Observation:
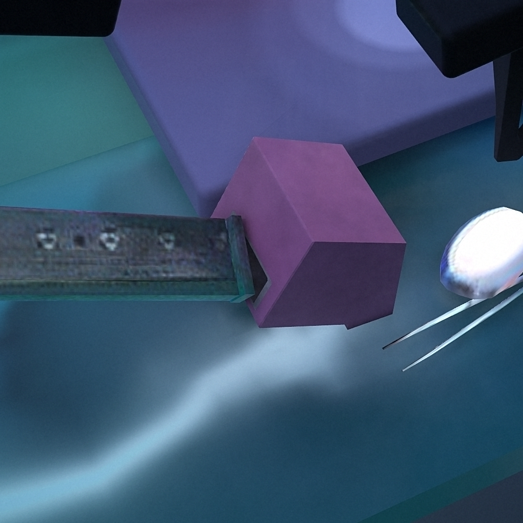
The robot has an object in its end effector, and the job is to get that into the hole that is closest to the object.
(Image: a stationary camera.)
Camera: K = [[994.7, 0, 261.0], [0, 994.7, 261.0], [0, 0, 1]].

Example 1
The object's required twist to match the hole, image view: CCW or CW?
CCW
